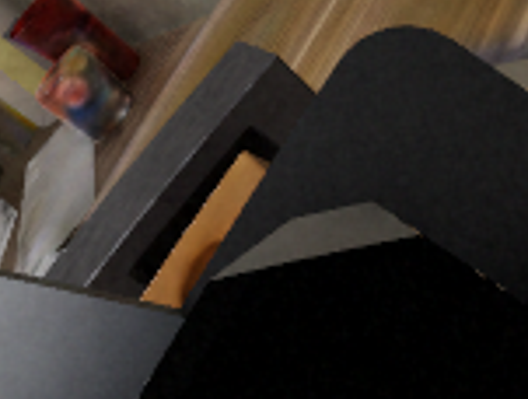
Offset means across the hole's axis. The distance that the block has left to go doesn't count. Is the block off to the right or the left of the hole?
It's off to the left.
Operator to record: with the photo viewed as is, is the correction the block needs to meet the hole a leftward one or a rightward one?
Rightward
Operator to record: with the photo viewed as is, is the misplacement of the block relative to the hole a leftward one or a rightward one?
Leftward
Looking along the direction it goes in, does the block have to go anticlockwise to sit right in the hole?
No
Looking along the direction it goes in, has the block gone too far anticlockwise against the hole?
Yes
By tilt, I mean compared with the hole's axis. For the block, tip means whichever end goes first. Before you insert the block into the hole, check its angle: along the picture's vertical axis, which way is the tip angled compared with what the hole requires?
Up
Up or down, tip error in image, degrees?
Up 5°
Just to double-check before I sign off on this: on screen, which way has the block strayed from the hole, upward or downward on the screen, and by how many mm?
Upward, 4 mm
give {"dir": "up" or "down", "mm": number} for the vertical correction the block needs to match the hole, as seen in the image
{"dir": "down", "mm": 4}
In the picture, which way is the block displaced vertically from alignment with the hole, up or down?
Up
